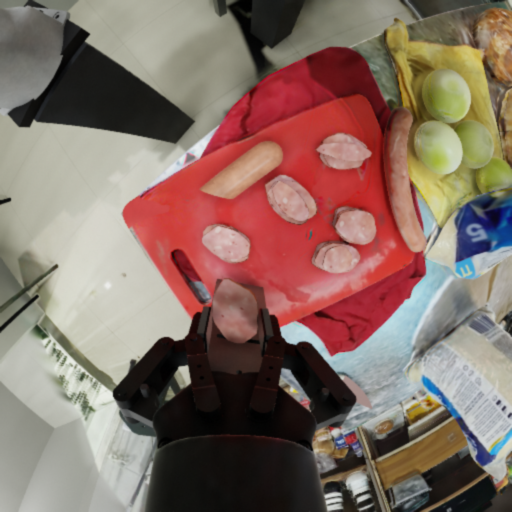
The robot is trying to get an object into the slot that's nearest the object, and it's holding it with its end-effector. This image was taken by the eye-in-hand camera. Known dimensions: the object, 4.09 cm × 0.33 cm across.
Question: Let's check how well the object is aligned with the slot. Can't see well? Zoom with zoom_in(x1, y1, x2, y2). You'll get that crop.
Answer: zoom_in(180, 250, 300, 370)
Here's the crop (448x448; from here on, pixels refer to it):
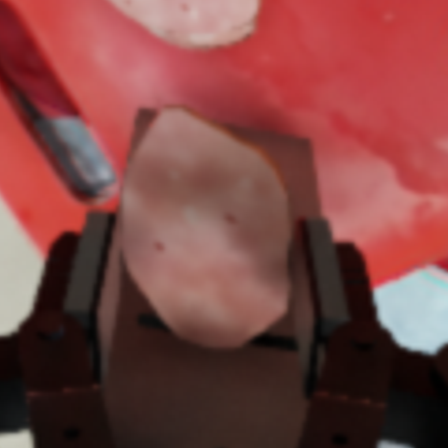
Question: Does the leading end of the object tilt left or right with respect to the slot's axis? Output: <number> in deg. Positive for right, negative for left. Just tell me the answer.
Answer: 13
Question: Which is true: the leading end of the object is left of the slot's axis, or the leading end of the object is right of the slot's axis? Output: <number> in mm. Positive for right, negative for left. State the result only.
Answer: -2.0
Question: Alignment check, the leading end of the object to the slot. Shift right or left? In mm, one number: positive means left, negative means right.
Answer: -2.0
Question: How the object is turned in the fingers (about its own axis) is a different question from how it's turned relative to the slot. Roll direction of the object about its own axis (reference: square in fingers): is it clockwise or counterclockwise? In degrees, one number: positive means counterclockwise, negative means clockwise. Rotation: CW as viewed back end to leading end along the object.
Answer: -19
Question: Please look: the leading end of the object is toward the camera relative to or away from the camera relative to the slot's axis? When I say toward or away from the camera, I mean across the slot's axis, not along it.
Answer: toward
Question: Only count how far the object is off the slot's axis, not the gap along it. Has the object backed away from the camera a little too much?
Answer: No
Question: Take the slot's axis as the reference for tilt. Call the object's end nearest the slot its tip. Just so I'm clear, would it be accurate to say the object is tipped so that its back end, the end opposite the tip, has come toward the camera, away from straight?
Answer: Yes
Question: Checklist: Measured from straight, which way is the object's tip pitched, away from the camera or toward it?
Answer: The tip is pitched 3° away from the camera.
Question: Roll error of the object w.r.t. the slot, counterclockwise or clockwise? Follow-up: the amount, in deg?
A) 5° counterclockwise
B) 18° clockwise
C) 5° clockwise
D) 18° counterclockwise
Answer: B
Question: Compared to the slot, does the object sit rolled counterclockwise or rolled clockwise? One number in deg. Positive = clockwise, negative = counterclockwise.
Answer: 18
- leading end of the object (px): [210, 345]
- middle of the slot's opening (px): [221, 333]
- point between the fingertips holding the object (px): [207, 262]
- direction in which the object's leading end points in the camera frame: [0.00, 0.93, 0.38]
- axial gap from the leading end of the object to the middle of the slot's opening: 4.1 mm
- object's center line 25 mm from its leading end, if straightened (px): [231, 264]
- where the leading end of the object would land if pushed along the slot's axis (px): [207, 357]
